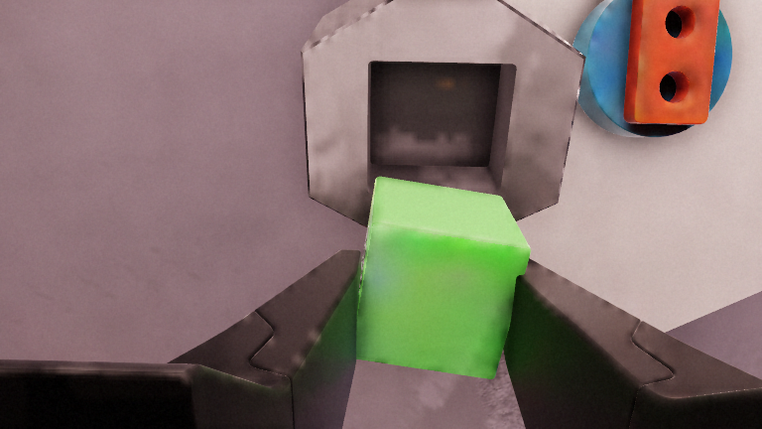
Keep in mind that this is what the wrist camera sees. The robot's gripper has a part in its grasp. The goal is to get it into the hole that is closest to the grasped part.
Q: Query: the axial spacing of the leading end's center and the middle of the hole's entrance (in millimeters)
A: 8 mm
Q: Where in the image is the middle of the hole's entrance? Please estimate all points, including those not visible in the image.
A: [437, 132]
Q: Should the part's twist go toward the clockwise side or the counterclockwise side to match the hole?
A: counterclockwise
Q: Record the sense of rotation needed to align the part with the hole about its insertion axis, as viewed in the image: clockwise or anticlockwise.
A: anticlockwise
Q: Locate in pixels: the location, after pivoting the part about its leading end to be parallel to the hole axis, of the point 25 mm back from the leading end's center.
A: [434, 317]
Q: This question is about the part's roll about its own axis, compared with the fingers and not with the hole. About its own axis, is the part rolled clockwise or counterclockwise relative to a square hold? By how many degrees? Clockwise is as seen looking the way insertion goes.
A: clockwise, 8°
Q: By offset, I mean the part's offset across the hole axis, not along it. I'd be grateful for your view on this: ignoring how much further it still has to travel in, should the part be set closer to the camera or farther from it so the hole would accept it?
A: closer
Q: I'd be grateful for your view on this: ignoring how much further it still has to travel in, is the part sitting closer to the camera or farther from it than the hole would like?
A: farther
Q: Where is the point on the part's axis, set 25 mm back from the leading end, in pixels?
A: [435, 300]
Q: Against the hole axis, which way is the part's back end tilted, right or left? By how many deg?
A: right, 1°
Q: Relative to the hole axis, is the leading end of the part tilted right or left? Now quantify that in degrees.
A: left, 1°
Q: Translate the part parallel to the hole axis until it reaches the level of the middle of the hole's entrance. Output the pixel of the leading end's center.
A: [425, 224]
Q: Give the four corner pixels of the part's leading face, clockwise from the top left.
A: [376, 174], [503, 195], [474, 306], [357, 287]
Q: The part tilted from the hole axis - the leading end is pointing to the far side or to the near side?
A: far side
